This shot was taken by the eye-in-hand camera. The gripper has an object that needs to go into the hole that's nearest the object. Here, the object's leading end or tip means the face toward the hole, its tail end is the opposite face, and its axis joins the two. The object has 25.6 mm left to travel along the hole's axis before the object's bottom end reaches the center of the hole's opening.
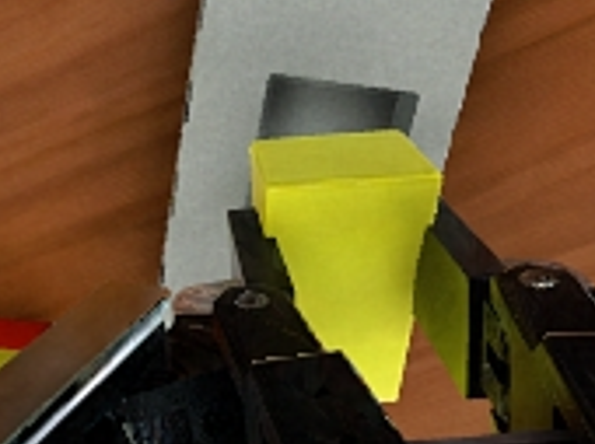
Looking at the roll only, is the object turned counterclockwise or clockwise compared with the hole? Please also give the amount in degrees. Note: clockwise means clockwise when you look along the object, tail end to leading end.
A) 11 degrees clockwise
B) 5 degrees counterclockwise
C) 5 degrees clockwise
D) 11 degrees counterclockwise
D
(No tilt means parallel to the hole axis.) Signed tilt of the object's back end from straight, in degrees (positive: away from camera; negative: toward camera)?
-6°
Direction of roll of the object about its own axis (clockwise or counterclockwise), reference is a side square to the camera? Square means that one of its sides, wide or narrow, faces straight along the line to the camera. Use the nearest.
clockwise
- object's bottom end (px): [327, 271]
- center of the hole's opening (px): [316, 208]
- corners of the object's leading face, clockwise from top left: [249, 138], [400, 127], [399, 394], [261, 403]
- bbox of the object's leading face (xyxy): [249, 127, 400, 403]
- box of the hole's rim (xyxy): [224, 72, 420, 329]
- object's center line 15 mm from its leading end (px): [343, 307]
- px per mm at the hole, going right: 4.4
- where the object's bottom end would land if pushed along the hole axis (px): [314, 210]
